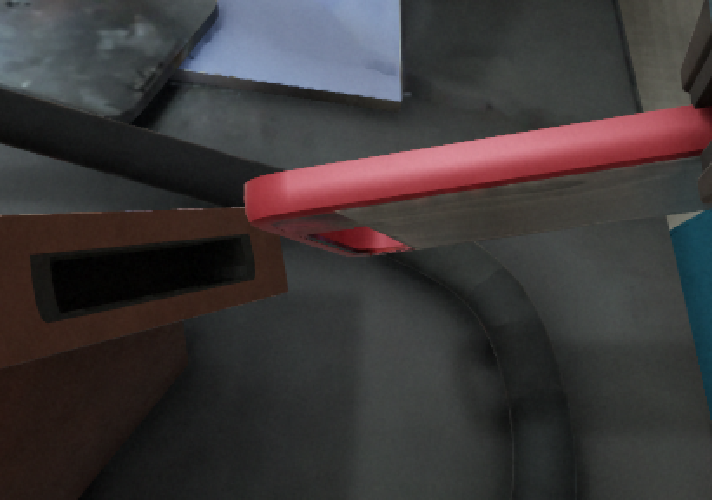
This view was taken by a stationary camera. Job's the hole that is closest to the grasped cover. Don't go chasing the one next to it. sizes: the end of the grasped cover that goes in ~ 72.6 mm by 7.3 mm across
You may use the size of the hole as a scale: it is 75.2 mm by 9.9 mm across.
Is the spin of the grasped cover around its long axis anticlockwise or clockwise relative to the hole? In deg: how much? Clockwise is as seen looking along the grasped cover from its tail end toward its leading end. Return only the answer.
8 degrees clockwise
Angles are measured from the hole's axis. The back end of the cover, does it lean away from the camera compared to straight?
Yes
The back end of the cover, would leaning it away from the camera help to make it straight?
No
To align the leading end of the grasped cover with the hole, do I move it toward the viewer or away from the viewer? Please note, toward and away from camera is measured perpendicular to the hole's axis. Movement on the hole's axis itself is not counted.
Toward
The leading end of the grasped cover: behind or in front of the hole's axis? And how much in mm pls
7.9 mm behind
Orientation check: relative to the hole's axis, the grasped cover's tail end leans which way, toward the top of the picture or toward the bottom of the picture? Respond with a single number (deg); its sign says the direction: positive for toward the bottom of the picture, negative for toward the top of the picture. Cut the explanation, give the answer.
1
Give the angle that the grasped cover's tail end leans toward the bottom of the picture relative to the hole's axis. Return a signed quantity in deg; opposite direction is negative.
1
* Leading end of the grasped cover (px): (297, 227)
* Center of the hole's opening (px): (166, 269)
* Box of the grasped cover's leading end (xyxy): [236, 184, 341, 258]
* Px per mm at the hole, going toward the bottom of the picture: 5.0
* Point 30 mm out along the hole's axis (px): (304, 247)
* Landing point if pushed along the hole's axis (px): (182, 246)
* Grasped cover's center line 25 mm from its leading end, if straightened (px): (416, 206)
